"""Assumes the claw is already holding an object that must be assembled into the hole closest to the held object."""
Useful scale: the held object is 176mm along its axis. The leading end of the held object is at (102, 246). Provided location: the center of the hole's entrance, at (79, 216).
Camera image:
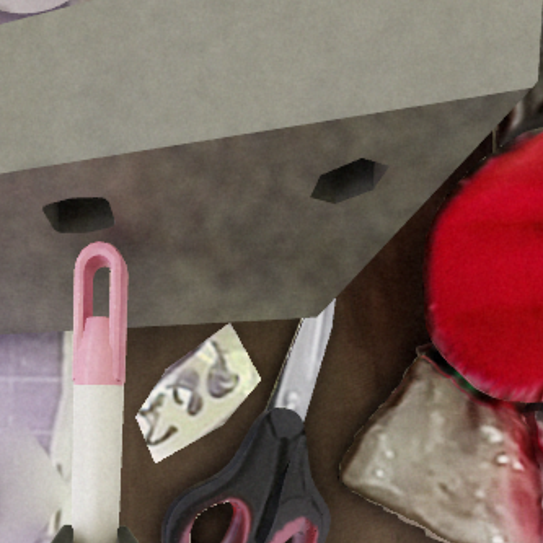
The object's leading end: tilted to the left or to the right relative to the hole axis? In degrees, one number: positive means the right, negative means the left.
0
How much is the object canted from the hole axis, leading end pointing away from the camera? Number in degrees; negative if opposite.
-8
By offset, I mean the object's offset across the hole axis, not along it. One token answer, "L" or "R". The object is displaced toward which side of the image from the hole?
R
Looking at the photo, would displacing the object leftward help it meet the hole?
Yes
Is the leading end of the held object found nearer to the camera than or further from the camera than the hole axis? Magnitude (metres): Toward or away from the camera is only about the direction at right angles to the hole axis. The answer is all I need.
further, 0.006 m
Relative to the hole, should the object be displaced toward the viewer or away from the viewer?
Toward the viewer
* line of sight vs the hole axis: 60°
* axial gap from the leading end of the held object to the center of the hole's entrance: 0.003 m
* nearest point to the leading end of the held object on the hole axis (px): (79, 231)
